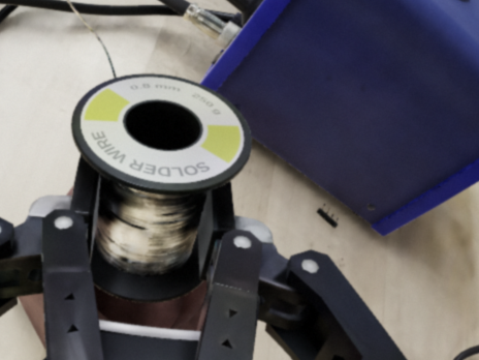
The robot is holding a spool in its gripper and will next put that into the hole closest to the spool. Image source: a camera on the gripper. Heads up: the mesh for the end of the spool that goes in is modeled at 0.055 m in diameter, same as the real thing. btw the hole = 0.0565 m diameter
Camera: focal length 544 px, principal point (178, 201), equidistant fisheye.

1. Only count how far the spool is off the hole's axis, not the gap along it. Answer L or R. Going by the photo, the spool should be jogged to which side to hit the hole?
R
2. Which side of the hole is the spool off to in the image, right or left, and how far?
Left, 4.9 mm
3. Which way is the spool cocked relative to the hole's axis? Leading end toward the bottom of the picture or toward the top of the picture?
down
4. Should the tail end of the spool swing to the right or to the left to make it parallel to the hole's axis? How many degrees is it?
right, 13.7 degrees
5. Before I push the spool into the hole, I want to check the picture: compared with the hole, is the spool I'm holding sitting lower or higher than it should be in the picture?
higher
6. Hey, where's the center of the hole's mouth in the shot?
(145, 261)
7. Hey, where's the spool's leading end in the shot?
(143, 240)
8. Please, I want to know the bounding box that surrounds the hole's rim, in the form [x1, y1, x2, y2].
[75, 194, 210, 333]
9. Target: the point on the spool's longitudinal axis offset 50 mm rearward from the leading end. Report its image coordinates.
(161, 135)
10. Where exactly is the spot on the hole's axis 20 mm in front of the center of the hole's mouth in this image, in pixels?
(165, 243)
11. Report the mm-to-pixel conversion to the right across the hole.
2.5
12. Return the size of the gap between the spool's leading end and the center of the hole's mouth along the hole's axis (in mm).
11.1 mm
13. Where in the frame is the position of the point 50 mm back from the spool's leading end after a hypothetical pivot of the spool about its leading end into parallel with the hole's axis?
(203, 178)
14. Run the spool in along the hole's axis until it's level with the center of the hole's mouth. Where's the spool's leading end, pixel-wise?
(133, 250)
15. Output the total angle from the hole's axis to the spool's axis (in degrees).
21.8 degrees
